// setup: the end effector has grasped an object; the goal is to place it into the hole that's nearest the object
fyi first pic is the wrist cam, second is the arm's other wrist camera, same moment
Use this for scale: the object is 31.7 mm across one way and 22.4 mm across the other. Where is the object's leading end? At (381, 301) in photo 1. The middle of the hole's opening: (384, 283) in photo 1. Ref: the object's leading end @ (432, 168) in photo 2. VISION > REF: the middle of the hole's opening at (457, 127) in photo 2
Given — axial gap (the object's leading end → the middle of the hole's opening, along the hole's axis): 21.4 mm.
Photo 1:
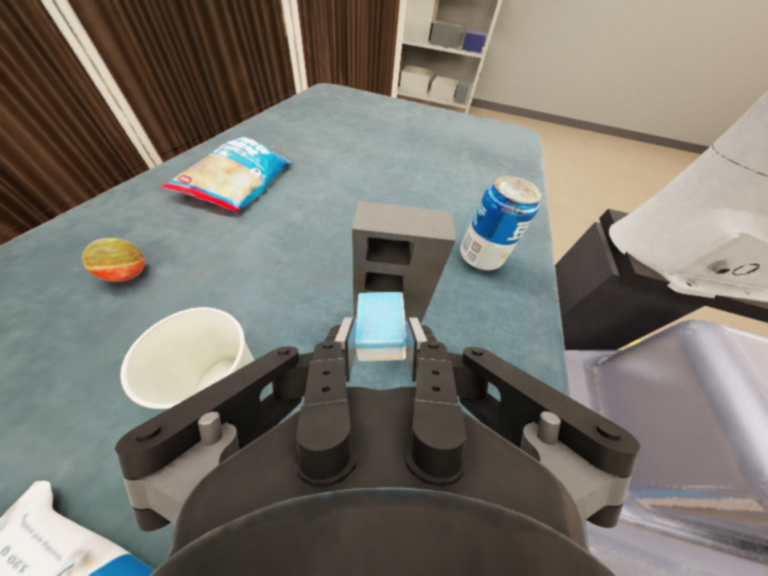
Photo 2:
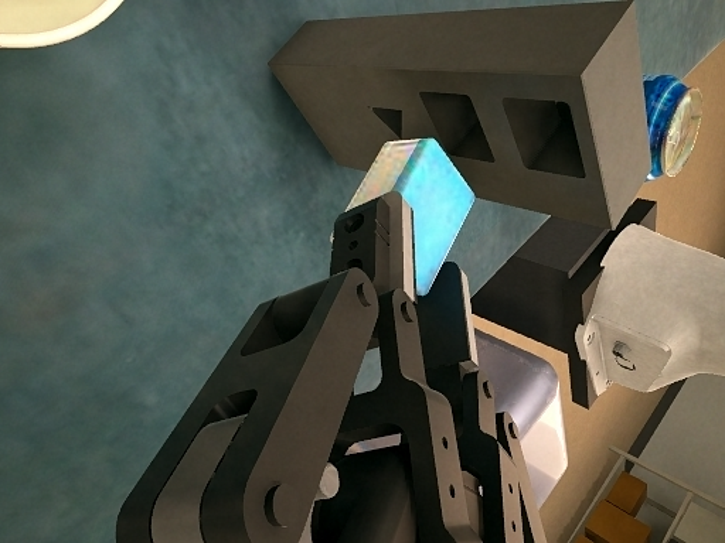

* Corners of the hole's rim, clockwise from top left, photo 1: (365, 271), (406, 276), (402, 293), (364, 289)
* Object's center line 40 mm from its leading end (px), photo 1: (381, 349)
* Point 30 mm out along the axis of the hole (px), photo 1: (382, 314)
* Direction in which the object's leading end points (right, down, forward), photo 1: [-0.01, -0.71, 0.71]
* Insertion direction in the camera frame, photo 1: [0.06, -0.79, 0.61]
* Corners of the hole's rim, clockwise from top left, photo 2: (417, 91), (469, 94), (496, 163), (448, 154)
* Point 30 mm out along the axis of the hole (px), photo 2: (411, 187)
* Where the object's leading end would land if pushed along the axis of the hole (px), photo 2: (464, 125)
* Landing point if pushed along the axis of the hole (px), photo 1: (382, 279)

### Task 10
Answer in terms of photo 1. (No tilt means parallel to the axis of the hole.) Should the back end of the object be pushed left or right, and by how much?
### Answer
Left, 4°

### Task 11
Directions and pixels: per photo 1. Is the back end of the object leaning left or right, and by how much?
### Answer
Right, 4°

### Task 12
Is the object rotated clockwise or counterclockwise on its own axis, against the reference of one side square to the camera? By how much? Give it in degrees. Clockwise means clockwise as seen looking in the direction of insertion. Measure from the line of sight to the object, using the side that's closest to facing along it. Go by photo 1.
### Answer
Counterclockwise, 2°

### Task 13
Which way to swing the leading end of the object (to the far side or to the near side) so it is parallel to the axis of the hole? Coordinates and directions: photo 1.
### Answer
Near side

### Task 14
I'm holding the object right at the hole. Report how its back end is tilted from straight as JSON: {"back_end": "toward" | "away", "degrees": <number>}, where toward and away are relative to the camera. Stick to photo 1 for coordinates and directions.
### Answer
{"back_end": "toward", "degrees": 7}

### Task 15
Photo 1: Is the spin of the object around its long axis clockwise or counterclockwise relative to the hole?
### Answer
Counterclockwise

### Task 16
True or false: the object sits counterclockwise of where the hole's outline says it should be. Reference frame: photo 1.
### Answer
True.

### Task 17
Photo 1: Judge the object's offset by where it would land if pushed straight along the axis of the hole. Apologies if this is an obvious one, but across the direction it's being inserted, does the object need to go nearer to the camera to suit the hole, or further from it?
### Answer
further

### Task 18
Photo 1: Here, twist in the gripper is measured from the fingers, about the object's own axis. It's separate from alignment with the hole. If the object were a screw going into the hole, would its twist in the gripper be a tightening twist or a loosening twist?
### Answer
It would be a loosening twist of 3 degrees.

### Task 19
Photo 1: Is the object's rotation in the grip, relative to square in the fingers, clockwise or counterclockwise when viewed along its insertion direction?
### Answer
Counterclockwise
